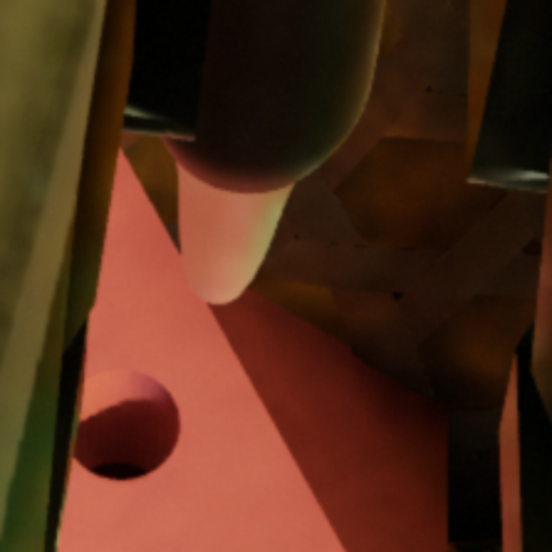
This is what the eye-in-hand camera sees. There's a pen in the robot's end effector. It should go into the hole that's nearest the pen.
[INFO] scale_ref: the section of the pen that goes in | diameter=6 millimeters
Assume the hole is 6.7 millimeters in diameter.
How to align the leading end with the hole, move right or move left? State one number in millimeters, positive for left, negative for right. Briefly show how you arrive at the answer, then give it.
Leading end at (216, 280), hole at (121, 424)
Gap along the axis ≈ 19.7 mm
Pushed straight in, it lands at (200, 439)
Its miss has a component of 79.6 px right
Scale that way ≈ 17.59 px/mm
Offset = 79.6 / 17.59 = 4.5 mm
So: 4.5
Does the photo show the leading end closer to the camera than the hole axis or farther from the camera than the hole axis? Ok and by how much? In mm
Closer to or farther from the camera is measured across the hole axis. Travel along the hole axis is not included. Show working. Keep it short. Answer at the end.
Leading end at (216, 280), hole at (121, 424)
Gap along the axis ≈ 19.7 mm
Pushed straight in, it lands at (200, 439)
Its miss has a component of 9.0 px closer to the camera
Scale that way ≈ 16.57 px/mm
Offset = 9.0 / 16.57 = 0.5 mm
So: 0.5 mm closer
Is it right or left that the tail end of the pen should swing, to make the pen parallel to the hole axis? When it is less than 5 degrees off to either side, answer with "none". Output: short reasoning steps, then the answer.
Leading end at (216, 280)
20 mm back along its center line: (251, 85)
If it were straight, that would be at (237, 83)
The difference has a component of 14.2 px right
At about 21.59 px/mm, that's 14.2 / 21.59 = 0.7 mm
Its tail end leans asin(0.7 / 20) = 2° that way, so its leading end points left
So: none
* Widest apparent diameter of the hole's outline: 117 px
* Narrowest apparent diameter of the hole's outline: 110 px
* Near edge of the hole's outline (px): (116, 480)
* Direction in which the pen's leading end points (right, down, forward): [-0.09, 0.61, 0.79]
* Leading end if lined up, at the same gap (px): (129, 264)
